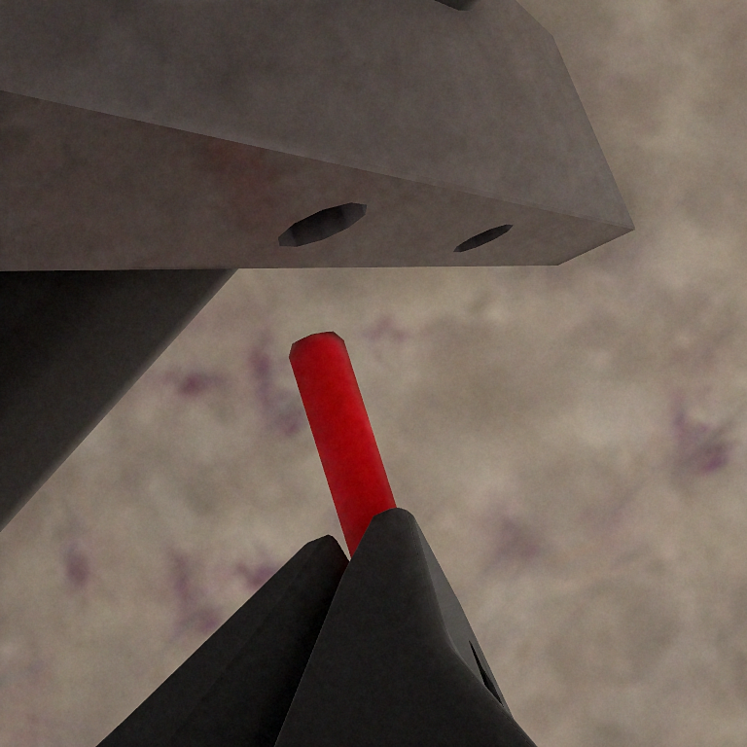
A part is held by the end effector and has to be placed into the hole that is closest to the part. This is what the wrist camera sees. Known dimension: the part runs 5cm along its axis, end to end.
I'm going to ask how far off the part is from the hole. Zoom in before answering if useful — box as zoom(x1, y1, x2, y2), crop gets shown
zoom(0, 160, 430, 590)
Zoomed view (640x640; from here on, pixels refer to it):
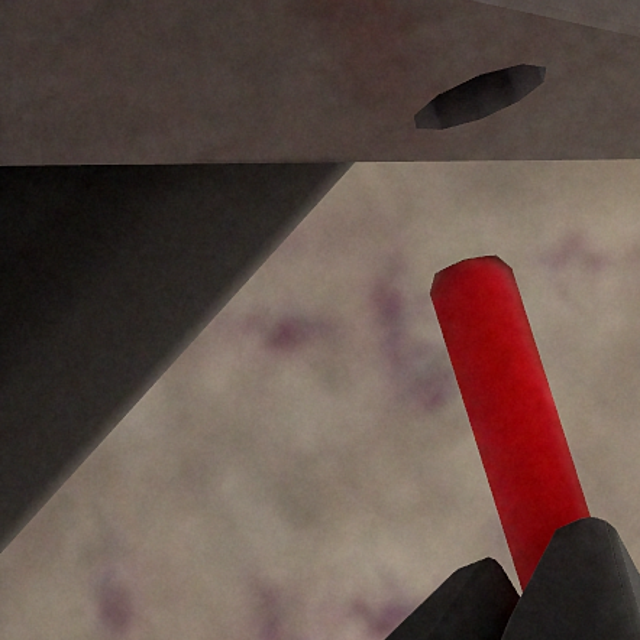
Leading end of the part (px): (463, 259)
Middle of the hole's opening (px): (480, 98)
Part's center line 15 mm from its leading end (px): (527, 462)
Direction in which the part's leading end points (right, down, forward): [-0.30, -0.95, 0.07]
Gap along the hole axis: 8 mm
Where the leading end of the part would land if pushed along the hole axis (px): (423, 156)
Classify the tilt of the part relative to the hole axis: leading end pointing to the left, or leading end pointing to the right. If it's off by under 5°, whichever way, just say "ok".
ok
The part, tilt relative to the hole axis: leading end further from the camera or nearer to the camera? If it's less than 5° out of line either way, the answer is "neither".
neither
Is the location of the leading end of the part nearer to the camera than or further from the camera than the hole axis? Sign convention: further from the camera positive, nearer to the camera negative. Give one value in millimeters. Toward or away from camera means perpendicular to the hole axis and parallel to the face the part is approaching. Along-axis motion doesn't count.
8
